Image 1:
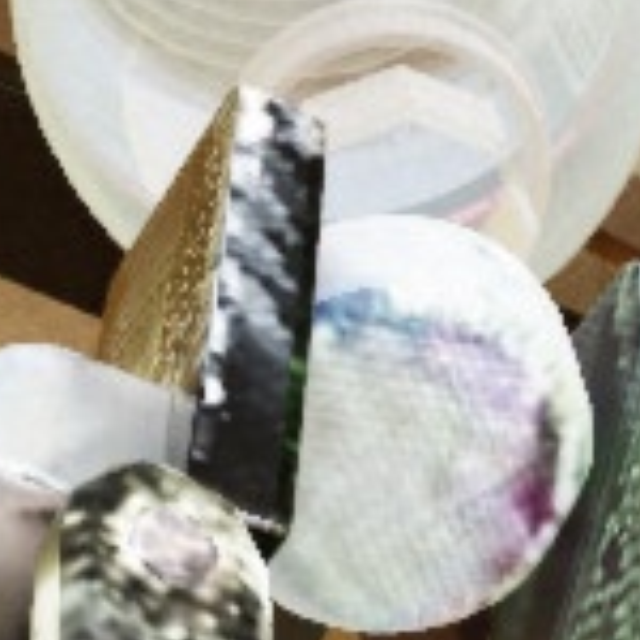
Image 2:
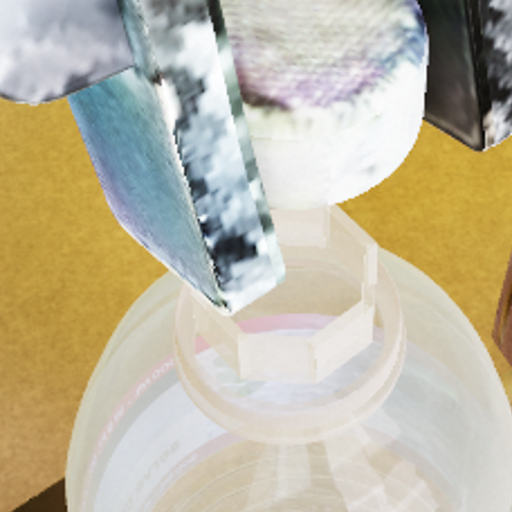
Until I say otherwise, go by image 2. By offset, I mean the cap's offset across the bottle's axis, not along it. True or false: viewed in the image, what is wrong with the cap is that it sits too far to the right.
True
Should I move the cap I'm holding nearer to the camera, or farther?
I should move it nearer.
